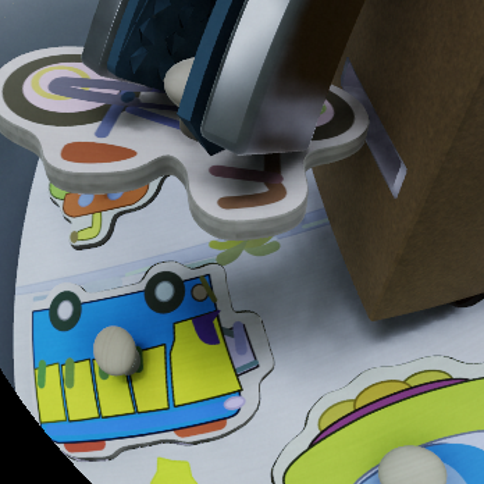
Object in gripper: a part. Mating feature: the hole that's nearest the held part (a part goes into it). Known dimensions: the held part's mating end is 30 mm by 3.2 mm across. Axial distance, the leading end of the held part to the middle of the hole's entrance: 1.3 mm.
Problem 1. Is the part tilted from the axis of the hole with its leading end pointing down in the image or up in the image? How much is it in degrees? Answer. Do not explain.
0.4 degrees down

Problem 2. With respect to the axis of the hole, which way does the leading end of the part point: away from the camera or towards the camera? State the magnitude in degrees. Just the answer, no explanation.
1.1 degrees towards

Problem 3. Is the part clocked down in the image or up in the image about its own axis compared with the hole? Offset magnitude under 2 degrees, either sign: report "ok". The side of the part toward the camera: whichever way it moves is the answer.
up

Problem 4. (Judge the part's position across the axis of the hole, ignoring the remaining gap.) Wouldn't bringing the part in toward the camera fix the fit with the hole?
No

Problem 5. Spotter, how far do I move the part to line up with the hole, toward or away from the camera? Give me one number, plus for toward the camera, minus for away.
-2 mm

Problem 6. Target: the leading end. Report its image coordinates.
x=363, y=114

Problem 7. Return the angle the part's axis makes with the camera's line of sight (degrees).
68.4

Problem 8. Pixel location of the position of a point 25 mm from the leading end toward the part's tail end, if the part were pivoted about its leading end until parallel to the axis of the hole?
x=234, y=106

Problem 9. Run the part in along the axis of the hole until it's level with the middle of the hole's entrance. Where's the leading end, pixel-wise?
x=369, y=115
